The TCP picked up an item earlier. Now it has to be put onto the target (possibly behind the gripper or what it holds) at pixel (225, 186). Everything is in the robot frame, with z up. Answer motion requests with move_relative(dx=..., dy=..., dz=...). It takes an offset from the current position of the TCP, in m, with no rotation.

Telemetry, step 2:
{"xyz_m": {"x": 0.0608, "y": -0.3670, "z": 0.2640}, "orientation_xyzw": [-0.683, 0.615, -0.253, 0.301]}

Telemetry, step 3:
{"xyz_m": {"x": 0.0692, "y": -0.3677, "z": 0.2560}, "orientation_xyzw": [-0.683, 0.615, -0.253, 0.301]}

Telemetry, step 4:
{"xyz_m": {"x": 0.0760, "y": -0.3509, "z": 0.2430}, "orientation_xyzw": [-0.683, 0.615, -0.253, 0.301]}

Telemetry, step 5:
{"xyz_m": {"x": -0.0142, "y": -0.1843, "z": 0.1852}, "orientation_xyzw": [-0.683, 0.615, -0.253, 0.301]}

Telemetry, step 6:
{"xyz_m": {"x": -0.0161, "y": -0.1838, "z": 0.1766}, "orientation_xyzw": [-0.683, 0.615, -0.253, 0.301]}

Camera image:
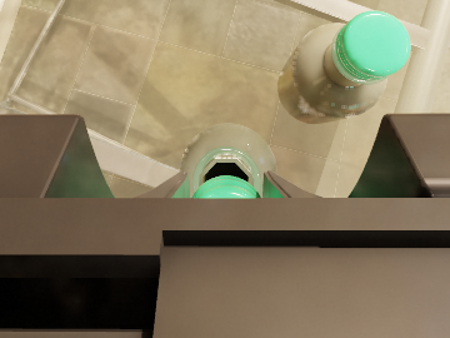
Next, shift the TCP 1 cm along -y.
move_relative(dx=0.0000, dy=-0.0100, dz=0.0000)
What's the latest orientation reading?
[-0.683, 0.615, -0.253, 0.301]
